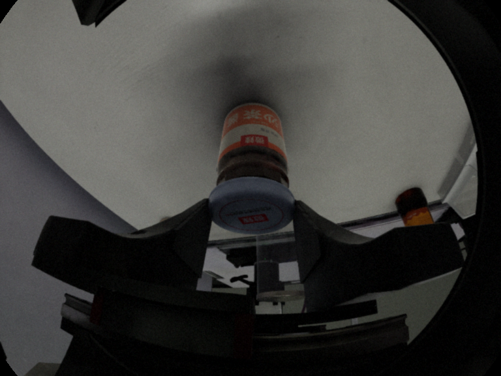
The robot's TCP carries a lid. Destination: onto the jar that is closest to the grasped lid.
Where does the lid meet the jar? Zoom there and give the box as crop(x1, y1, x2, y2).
crop(190, 140, 320, 270)
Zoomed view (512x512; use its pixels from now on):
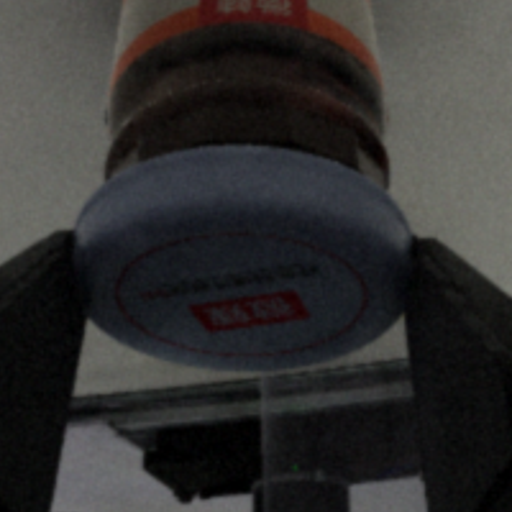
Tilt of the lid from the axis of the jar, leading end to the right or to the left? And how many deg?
Right, 1 degree
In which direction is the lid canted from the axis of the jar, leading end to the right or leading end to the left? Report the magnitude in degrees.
Right, 1 degree
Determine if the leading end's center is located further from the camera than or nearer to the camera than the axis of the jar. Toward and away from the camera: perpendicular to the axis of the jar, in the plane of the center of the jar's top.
Nearer
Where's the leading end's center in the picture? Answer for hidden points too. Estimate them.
[242, 251]
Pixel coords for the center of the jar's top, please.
[246, 229]
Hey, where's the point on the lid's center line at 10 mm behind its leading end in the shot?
[241, 298]
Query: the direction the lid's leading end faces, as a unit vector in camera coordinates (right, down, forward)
[0.02, -0.80, 0.60]
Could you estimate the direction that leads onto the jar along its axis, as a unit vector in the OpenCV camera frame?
[0.01, -0.80, 0.60]
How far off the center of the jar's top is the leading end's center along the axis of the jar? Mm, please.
9.1 mm
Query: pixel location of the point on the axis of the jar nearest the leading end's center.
[246, 268]
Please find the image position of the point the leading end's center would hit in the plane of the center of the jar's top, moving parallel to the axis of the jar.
[242, 212]
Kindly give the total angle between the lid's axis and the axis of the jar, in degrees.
1 degree
